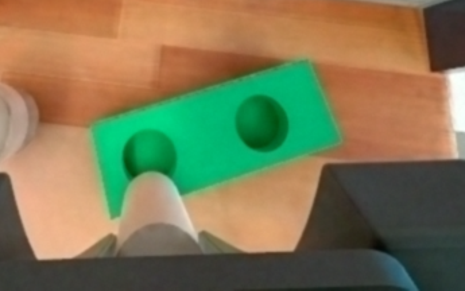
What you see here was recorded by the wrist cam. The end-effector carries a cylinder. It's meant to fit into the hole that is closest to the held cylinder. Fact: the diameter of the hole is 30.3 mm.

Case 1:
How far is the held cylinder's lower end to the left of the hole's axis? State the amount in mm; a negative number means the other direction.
-1.2
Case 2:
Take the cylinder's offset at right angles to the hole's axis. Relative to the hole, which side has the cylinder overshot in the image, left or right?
Right
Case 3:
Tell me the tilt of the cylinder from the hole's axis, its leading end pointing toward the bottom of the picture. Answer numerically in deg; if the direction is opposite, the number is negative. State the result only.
+1
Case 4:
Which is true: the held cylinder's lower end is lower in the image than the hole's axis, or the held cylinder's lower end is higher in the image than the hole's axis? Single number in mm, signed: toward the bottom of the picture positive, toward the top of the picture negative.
+20.5
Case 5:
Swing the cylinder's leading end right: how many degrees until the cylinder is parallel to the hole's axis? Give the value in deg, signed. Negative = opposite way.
+1
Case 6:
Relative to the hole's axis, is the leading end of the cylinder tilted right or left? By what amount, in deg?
Left, 1°
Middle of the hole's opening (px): (149, 158)
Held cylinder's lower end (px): (151, 203)
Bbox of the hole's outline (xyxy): [121, 128, 177, 190]
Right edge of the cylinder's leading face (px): (180, 203)
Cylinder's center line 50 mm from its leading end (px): (155, 235)
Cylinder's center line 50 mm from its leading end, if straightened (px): (153, 237)
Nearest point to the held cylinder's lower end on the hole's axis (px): (149, 159)
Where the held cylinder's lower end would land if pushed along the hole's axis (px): (151, 201)
